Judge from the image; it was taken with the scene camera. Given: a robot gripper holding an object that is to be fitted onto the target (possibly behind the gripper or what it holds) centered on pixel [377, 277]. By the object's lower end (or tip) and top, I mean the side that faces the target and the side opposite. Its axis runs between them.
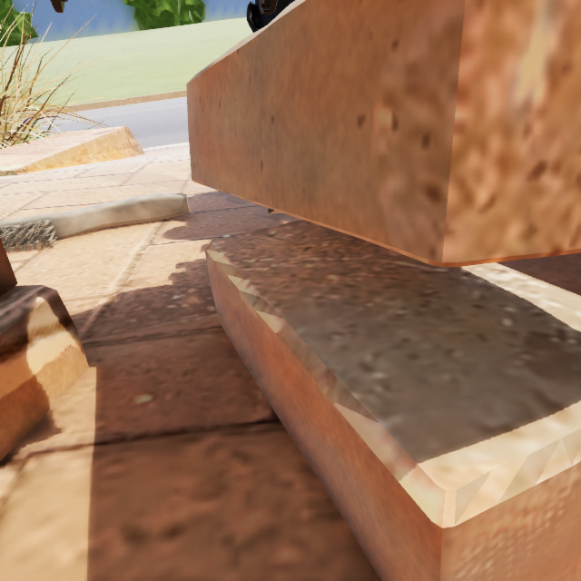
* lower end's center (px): (374, 194)
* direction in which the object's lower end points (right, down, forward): [0.01, 0.96, 0.29]
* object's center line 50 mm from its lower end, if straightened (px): (368, 40)
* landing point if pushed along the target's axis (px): (377, 278)
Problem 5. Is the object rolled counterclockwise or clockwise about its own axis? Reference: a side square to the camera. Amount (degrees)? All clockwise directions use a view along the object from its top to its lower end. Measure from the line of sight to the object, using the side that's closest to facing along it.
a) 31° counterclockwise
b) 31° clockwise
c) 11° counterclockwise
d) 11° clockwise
a
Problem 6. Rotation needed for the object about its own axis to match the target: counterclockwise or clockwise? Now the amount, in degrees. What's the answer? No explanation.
counterclockwise, 1°
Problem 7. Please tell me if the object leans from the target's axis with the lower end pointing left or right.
left
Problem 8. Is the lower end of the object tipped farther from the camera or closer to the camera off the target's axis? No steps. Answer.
closer
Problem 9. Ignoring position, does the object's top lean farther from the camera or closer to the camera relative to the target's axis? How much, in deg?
farther, 9°
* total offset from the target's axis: 0.9 mm
